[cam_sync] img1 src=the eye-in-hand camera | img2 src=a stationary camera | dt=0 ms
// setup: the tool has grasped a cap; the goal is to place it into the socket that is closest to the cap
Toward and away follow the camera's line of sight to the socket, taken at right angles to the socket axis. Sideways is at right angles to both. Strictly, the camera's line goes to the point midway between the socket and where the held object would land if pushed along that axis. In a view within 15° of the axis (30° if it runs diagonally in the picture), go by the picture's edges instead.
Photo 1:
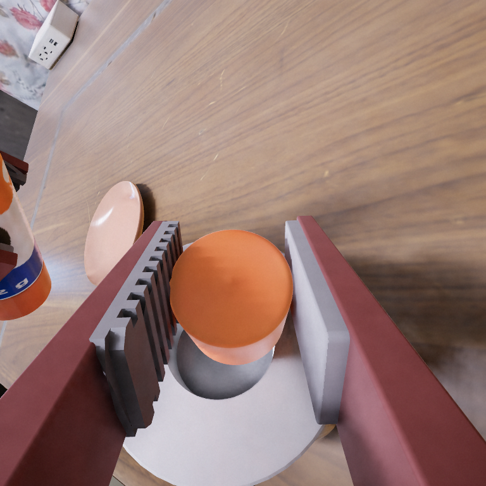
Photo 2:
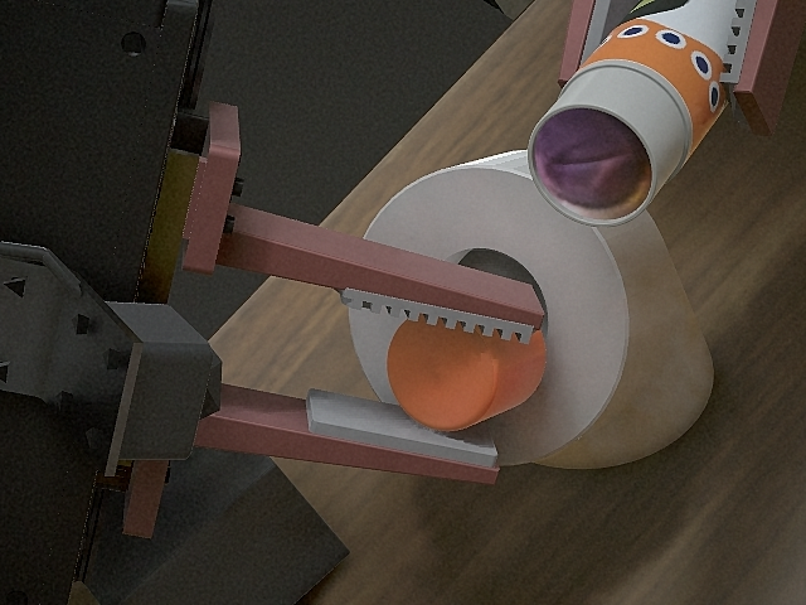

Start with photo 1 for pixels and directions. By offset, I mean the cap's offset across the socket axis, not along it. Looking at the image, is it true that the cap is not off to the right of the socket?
No
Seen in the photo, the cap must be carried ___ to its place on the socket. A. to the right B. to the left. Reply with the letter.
B
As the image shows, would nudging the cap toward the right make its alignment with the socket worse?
Yes
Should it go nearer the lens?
Yes
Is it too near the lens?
No
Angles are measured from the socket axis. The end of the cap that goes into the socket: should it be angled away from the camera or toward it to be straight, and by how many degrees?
Toward the camera, 3°
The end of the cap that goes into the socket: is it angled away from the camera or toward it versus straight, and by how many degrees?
Away from the camera, 3°
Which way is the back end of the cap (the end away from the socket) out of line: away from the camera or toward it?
Toward it
